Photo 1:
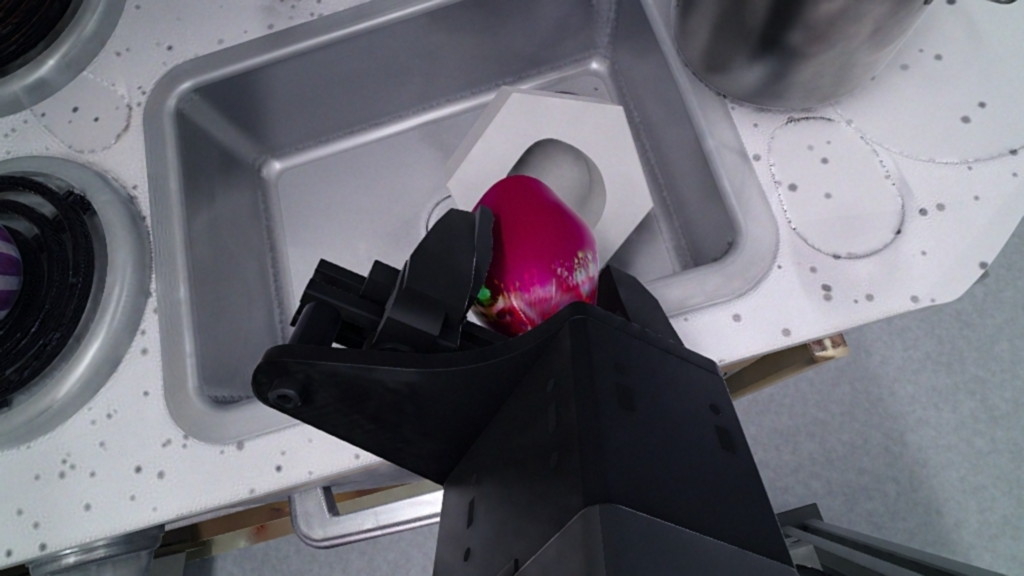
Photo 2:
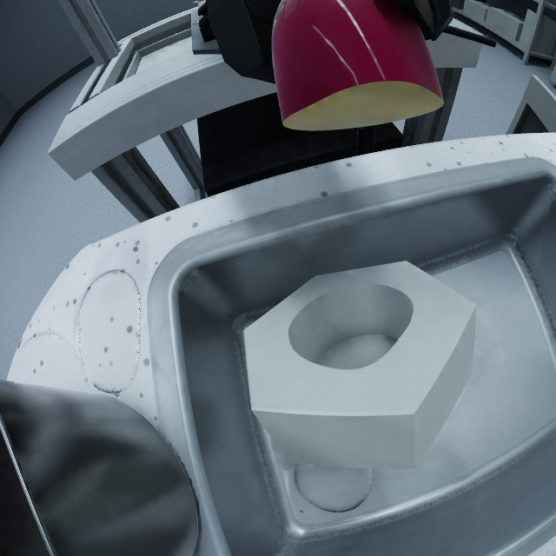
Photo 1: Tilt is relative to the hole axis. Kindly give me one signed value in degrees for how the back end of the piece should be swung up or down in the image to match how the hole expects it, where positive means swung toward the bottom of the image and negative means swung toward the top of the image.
-10°
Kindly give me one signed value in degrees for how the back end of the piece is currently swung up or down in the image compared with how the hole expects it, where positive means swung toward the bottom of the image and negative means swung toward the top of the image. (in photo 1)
+10°
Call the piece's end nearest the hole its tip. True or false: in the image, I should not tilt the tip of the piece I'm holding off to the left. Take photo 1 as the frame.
False
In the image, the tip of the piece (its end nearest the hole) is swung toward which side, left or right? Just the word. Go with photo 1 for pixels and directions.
right
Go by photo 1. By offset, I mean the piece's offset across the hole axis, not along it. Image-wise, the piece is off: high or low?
High
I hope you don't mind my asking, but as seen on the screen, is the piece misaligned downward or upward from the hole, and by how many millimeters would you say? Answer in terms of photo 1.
Upward, 2 mm
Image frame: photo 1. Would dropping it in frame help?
Yes
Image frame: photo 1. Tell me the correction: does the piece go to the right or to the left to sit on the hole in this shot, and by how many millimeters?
To the right, 21 millimeters
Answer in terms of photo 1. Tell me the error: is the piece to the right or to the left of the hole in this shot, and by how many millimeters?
To the left, 21 millimeters
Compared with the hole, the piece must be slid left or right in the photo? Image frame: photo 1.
Right
